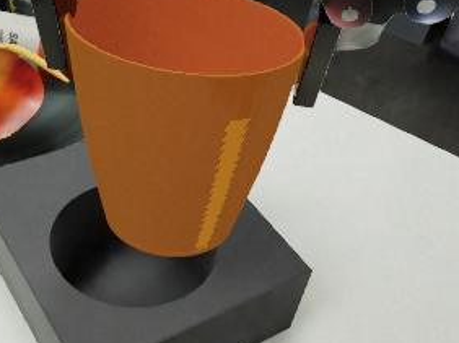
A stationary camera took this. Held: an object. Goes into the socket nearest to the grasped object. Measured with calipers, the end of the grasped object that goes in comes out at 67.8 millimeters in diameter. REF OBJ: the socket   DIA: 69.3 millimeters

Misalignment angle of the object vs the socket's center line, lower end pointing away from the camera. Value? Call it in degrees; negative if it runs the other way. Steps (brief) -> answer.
If it were straight, the object would be seen about 44° from end-on
It's seen about 53° from end-on
Its top leans 53 - 44 = 9° away from the camera, so its lower end points towards the camera
So: -9
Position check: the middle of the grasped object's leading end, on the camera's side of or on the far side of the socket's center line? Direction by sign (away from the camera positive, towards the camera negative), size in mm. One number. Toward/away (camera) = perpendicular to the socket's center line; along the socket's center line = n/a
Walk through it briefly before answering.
Lower end at (169, 217), socket at (135, 238)
Gap along the axis ≈ 9.1 mm
Pushed straight in, it lands at (168, 232)
Its miss has a component of 8.9 px away from the camera
Scale that way ≈ 1.78 px/mm
Offset = 8.9 / 1.78 = 5.0 mm
So: 5.0
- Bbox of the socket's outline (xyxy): [50, 181, 218, 307]
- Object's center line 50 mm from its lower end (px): (180, 105)
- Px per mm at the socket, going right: 2.4
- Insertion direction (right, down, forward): [-0.13, 0.64, 0.76]
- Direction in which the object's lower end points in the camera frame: [-0.12, 0.75, 0.65]
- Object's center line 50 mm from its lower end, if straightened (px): (180, 117)
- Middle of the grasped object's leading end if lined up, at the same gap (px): (136, 223)
